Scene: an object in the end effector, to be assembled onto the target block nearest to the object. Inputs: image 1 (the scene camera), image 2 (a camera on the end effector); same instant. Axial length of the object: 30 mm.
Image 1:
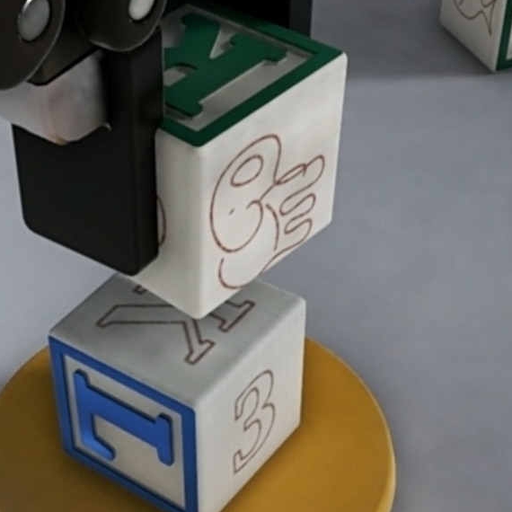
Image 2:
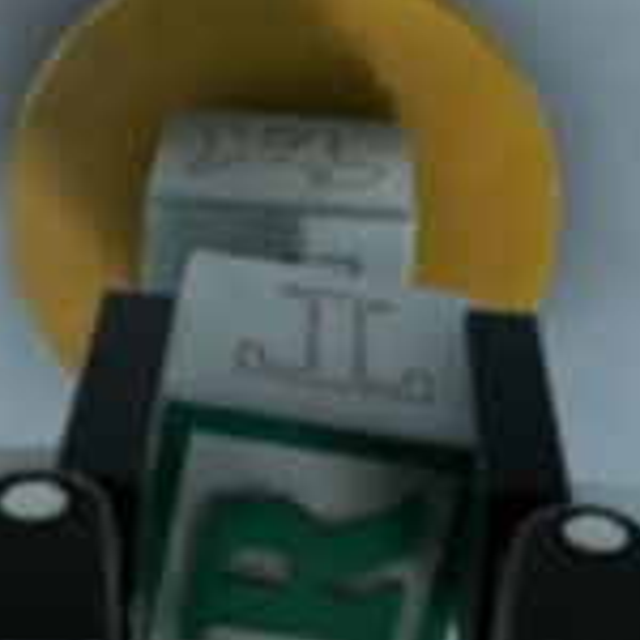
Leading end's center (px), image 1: (191, 230)
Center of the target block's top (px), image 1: (175, 313)
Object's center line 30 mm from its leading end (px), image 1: (191, 62)
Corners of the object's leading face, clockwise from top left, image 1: (53, 235), (186, 149), (334, 224), (198, 325)
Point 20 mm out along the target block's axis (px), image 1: (171, 215)
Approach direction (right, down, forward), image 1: [0.15, 0.74, 0.65]
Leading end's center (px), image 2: (309, 396)
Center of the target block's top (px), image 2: (273, 329)
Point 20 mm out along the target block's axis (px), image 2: (265, 417)
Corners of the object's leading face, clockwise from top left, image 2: (192, 243), (480, 293), (419, 541), (142, 498)
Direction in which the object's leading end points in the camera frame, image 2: [-0.06, -0.28, 0.96]
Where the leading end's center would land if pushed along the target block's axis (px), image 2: (312, 334)
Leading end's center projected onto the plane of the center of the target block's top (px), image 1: (193, 299)
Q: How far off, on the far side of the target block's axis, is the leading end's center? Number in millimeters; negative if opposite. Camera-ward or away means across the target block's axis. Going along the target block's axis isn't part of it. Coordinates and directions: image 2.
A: 0
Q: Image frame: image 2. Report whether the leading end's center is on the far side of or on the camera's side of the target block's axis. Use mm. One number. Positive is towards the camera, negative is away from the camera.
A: 0
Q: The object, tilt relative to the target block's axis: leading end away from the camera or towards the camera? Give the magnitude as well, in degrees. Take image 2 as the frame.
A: Towards, 1.6°
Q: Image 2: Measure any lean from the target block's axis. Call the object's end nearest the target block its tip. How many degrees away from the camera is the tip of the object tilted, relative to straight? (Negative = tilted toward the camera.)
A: -1.6°
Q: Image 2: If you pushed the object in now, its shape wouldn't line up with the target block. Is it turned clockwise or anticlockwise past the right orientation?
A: It's turned clockwise past it.
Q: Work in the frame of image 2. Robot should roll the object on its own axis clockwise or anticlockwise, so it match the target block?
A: anticlockwise
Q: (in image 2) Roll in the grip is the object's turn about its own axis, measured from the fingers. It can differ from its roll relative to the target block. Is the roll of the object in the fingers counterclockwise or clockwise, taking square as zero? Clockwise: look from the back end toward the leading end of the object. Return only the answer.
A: Clockwise
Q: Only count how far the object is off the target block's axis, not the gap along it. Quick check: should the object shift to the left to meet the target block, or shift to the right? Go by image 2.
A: It should shift to the left.
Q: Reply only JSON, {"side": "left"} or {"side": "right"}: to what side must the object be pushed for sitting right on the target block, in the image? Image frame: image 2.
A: {"side": "left"}
